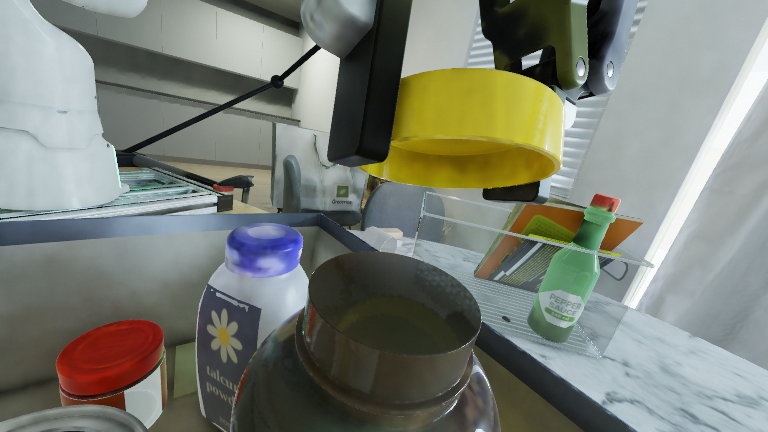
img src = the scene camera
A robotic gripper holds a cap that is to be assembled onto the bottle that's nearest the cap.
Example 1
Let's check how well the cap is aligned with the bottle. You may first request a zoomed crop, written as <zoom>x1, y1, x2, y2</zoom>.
<zoom>260, 12, 680, 432</zoom>
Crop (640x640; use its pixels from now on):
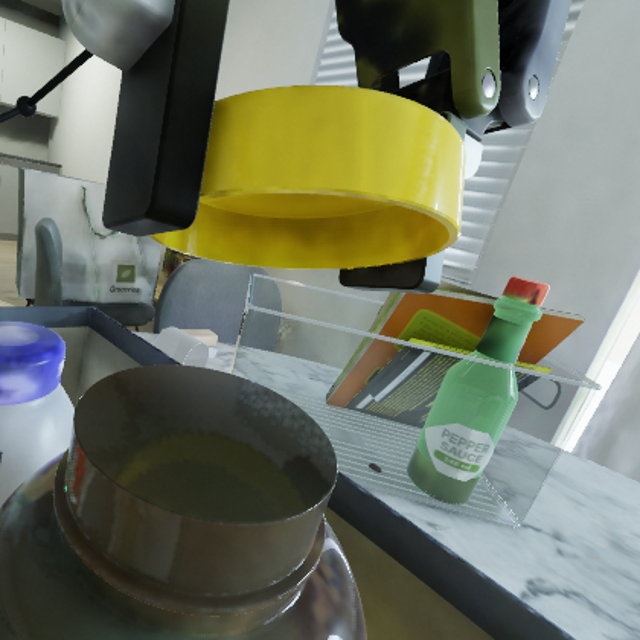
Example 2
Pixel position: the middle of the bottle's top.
(208, 420)
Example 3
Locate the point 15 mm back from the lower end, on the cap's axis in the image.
(293, 167)
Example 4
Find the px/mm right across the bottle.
5.3
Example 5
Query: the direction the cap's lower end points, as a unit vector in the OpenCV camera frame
[-0.09, 0.99, -0.06]
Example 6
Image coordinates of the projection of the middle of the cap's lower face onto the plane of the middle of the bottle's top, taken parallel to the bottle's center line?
(246, 401)
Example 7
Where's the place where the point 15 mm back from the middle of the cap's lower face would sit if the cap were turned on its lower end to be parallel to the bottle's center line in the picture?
(309, 162)
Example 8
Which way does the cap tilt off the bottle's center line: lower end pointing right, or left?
right
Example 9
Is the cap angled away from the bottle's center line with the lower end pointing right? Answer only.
yes
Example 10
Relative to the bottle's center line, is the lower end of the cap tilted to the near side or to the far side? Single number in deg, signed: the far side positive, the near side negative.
-19
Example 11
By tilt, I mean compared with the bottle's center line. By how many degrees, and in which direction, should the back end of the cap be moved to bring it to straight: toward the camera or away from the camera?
19°, toward the camera
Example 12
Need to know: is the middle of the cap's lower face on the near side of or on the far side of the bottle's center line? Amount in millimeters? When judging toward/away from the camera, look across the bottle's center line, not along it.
far side, 12.3 mm
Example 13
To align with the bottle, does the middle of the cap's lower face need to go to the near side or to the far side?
near side
